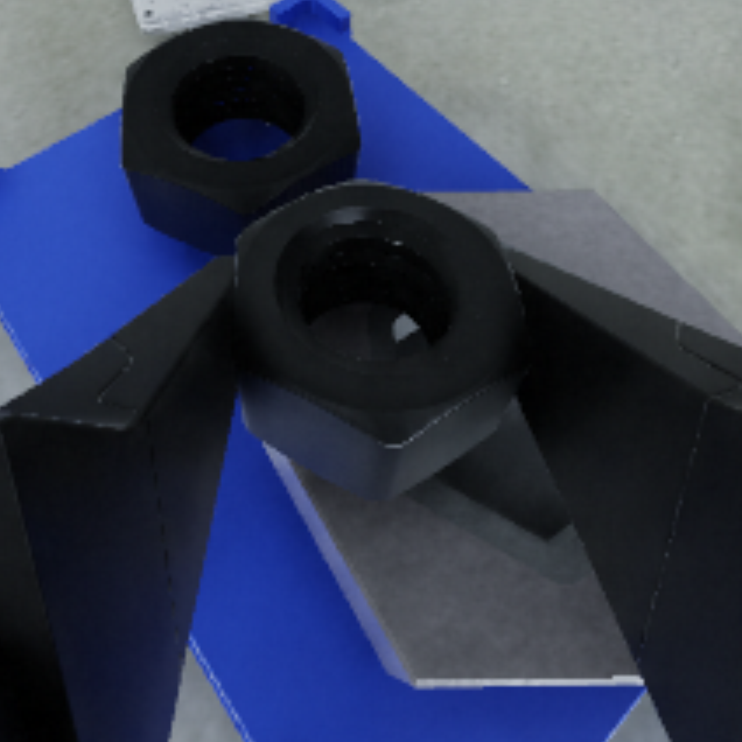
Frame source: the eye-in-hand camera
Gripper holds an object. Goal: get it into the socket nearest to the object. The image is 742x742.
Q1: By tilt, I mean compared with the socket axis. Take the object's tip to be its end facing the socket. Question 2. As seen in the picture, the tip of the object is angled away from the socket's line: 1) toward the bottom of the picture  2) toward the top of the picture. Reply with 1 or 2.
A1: 1
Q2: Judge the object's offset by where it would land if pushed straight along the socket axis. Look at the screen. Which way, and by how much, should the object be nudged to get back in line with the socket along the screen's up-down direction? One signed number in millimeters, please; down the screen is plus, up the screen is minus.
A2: +2 mm
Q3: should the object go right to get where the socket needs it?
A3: yes
